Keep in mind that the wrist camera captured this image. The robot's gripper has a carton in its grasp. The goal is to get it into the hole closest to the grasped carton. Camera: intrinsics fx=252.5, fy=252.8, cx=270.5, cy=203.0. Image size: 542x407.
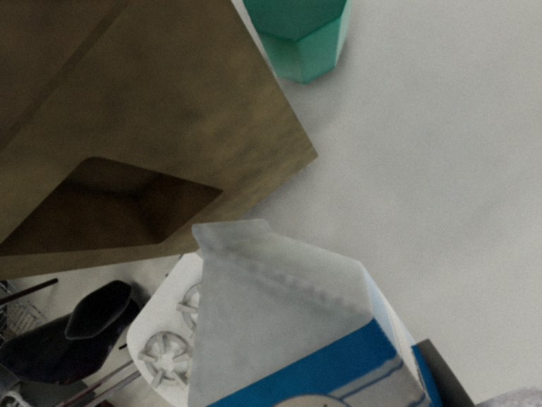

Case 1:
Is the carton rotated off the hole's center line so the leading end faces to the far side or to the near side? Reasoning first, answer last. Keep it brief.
Leading end at [236, 221]
30 mm back along its center line: [299, 324]
If it were straight, that would be at [301, 326]
The difference has a component of 2.2 px to the far side
At about 0.97 px/mm, that's 2.2 / 0.97 = 2.3 mm
Its rear end leans asin(2.3 / 30) = 4° that way, so its leading end points to the near side
=> Near side
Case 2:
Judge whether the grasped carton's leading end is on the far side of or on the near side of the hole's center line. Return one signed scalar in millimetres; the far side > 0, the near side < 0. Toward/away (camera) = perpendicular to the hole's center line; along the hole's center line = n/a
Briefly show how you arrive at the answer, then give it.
Leading end at [236, 221], hole at [137, 215]
Gap along the axis ≈ 13.6 mm
Pushed straight in, it lands at [212, 181]
Its miss has a component of 1.2 px to the far side
Scale that way ≈ 1.74 px/mm
Offset = 1.2 / 1.74 = 0.7 mm
=> 0.7
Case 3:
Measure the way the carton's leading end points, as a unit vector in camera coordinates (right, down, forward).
[-0.53, -0.83, 0.19]
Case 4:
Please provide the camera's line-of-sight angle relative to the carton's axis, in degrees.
78°
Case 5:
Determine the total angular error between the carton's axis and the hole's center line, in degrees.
4°
